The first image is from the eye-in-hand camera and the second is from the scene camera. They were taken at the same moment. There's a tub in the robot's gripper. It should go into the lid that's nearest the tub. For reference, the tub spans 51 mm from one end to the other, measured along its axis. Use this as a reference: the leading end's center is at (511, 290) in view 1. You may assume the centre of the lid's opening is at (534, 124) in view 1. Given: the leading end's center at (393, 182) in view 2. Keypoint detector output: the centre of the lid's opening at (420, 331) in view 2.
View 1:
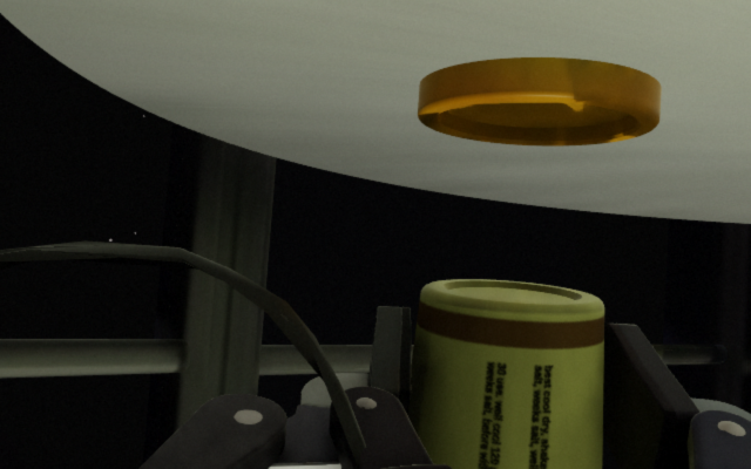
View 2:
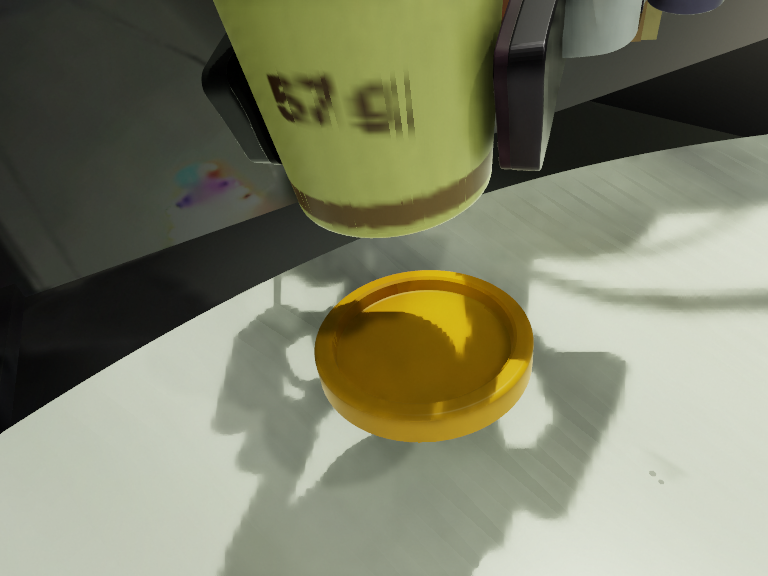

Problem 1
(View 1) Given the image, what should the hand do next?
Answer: Tilt the tub's rear end 7° toward the viewer, pivoting on its leading end. Move the tub 2.8 mm to the right and 3.6 mm away from the viewer. Then guide it straight in.

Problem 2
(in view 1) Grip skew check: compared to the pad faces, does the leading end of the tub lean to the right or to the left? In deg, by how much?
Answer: 1° left
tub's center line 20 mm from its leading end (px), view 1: (505, 384)
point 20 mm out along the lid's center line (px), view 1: (529, 217)
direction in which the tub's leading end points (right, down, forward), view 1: [0.05, -1.00, -0.07]
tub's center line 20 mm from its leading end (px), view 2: (377, 80)
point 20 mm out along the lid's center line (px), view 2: (412, 259)
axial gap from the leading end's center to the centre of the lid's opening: 35.8 mm
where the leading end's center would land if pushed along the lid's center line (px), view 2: (410, 320)
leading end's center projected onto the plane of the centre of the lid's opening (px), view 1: (521, 120)

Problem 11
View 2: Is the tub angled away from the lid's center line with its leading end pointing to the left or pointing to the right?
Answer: right

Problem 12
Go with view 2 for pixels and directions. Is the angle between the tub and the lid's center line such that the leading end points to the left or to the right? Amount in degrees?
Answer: 2° right
